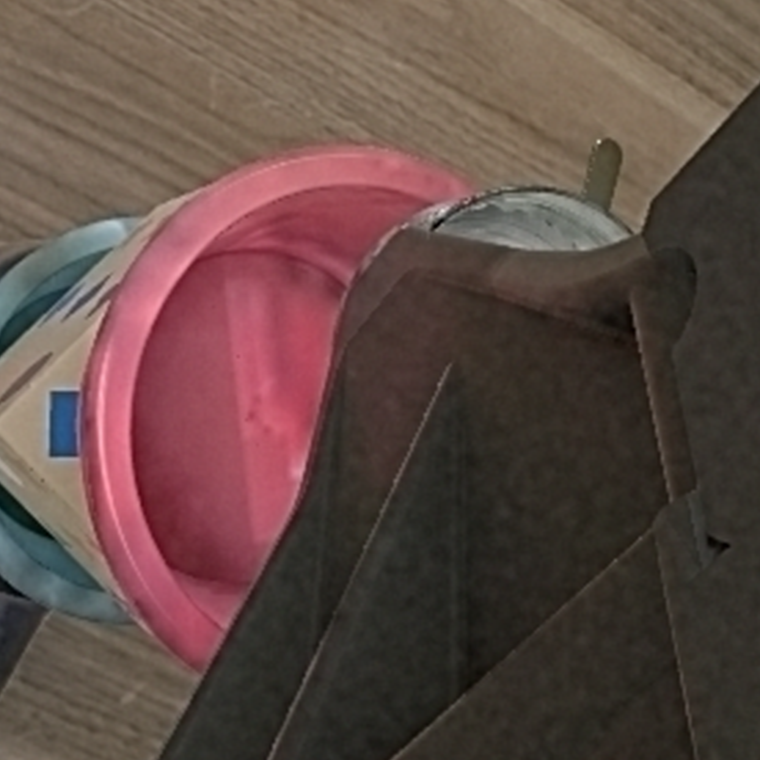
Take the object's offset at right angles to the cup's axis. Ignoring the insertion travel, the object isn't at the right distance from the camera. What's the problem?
It's too far from the camera.

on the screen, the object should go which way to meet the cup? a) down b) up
a
